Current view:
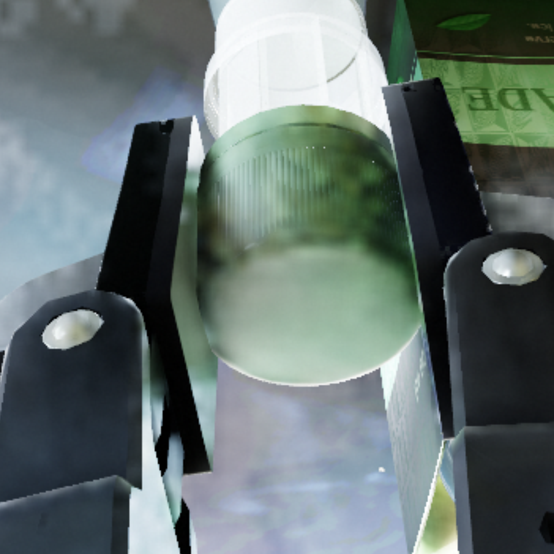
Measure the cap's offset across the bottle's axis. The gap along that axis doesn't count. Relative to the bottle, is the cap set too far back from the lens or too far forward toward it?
Too far back from the lens, 1.8 mm.
